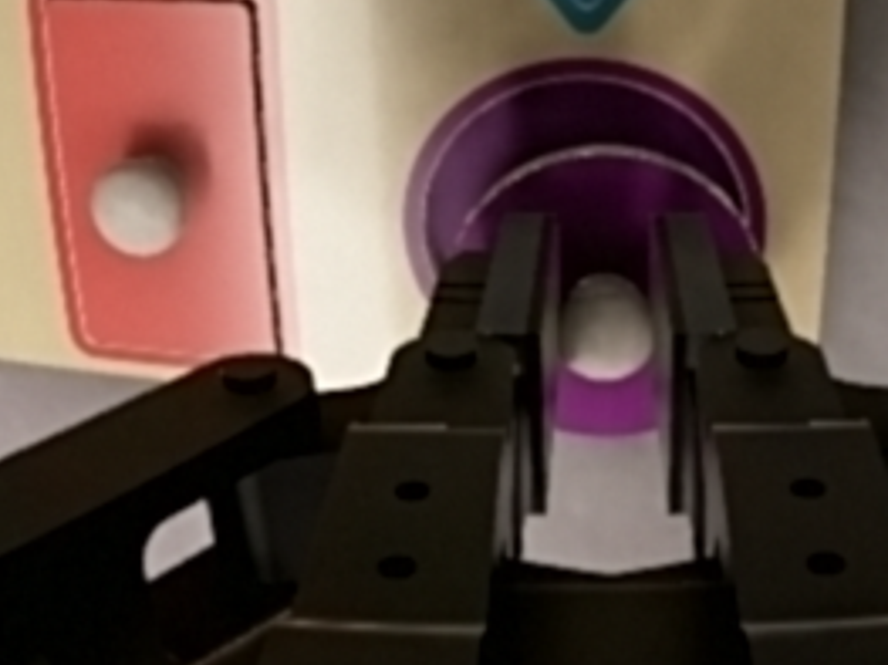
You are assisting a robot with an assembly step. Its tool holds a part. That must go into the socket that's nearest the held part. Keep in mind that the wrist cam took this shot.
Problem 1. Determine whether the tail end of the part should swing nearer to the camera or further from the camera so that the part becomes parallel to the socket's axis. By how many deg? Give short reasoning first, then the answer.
If it were straight, the part would be seen about 27° from end-on
It's seen about 25° from end-on
Its tail end leans 27 - 25 = 2° nearer to the camera, so its leading end points further from the camera
=> 2° further
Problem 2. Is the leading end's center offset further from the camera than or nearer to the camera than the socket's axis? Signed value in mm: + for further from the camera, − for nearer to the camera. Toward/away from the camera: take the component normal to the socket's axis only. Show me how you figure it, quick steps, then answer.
Leading end at (605, 293), socket at (584, 232)
Gap along the axis ≈ 2.2 mm
Pushed straight in, it lands at (605, 285)
Its miss has a component of 52.2 px further from the camera
Scale that way ≈ 6.61 px/mm
Offset = 52.2 / 6.61 = 7.9 mm
=> 7.9
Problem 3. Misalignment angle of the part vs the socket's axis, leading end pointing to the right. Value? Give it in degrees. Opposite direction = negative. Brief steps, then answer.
Leading end at (605, 293)
10 mm back along its center line: (604, 326)
If it were straight, that would be at (604, 328)
The difference has a component of 0.4 px to the right
At about 7.89 px/mm, that's 0.4 / 7.89 = 0.1 mm
Its tail end leans asin(0.1 / 10) = 1° that way, so its leading end points to the left
=> -1
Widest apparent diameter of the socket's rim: 319 px
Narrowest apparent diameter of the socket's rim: 286 px
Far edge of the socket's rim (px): (578, 370)
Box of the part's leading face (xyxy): [448, 146, 761, 425]
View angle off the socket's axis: 25°
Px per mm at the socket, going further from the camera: 6.7
